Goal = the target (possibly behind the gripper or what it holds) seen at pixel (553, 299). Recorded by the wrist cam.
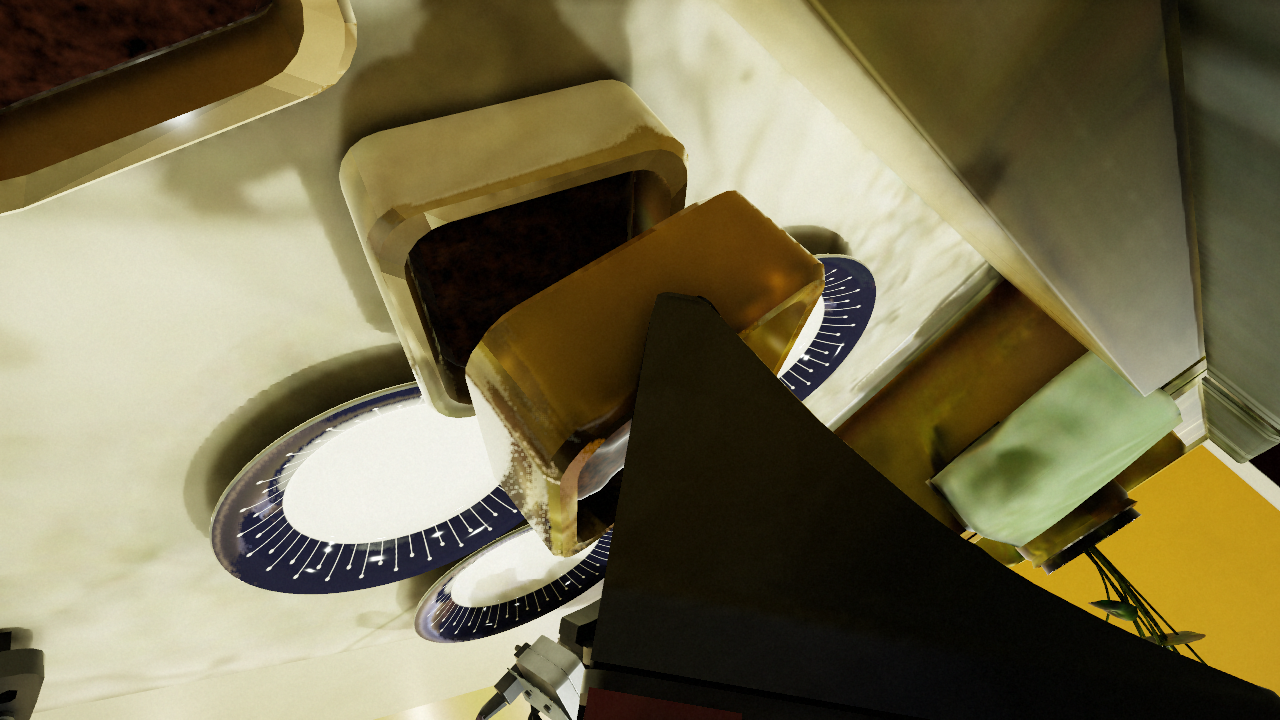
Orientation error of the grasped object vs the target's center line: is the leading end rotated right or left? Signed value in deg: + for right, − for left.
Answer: -11
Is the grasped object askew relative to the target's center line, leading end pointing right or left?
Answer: Left
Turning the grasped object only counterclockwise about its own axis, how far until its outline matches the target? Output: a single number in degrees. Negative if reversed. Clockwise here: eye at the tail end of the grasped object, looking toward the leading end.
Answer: -1
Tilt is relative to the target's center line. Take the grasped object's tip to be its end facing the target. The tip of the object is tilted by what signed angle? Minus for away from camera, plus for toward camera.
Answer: +11°
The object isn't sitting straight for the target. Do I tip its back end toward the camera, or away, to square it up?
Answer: Toward
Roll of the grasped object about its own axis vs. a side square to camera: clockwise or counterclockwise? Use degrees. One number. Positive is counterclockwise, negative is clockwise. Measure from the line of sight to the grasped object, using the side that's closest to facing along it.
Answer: -23
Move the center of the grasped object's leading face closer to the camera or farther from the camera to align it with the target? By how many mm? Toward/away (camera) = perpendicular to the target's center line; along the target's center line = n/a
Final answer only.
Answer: 10 mm closer
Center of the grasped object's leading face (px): [603, 341]
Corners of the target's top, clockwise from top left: [358, 227], [695, 134], [672, 343], [440, 431]
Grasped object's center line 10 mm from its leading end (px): [624, 363]
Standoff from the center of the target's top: 16 mm
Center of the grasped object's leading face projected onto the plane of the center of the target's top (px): [582, 305]
